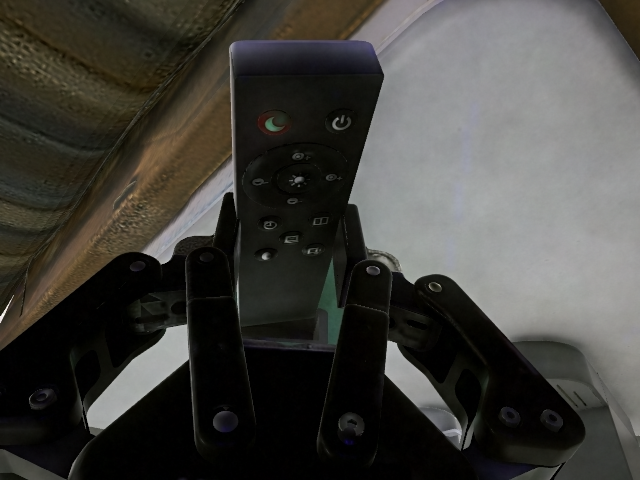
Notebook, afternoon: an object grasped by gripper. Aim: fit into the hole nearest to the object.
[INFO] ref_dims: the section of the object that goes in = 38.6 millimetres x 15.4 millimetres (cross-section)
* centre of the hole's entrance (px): (279, 322)
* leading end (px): (276, 309)
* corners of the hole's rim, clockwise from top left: (240, 304), (319, 309), (319, 340), (237, 335)
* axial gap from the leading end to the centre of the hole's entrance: 1.0 mm
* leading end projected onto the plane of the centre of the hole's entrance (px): (275, 310)
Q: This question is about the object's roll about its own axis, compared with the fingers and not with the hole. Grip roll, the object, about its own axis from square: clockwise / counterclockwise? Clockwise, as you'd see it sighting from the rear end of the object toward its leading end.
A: counterclockwise
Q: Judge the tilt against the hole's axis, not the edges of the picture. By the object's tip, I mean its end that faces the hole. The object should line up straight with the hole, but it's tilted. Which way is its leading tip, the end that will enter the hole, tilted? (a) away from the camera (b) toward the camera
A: a
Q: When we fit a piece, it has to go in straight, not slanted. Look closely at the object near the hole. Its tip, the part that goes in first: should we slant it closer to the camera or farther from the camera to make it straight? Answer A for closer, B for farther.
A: A
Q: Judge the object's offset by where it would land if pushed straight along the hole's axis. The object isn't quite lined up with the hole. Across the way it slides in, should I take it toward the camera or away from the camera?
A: toward
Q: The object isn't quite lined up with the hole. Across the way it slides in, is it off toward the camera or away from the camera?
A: away
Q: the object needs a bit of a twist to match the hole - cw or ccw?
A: cw
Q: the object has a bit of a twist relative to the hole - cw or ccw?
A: ccw
